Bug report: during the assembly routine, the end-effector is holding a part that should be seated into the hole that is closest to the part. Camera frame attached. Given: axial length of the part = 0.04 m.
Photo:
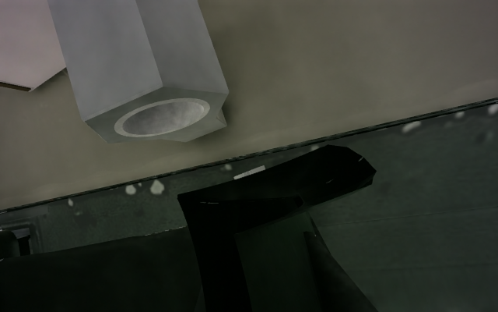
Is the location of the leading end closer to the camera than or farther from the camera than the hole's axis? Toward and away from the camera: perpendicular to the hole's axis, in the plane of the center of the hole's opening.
farther
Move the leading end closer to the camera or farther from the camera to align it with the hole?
closer
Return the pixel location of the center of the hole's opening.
(165, 119)
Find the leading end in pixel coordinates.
(248, 171)
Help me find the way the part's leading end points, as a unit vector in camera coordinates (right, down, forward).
[-0.36, -0.93, 0.08]
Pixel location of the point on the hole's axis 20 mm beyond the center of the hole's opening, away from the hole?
(185, 182)
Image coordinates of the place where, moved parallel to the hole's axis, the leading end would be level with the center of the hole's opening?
(228, 112)
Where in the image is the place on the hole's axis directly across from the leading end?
(188, 191)
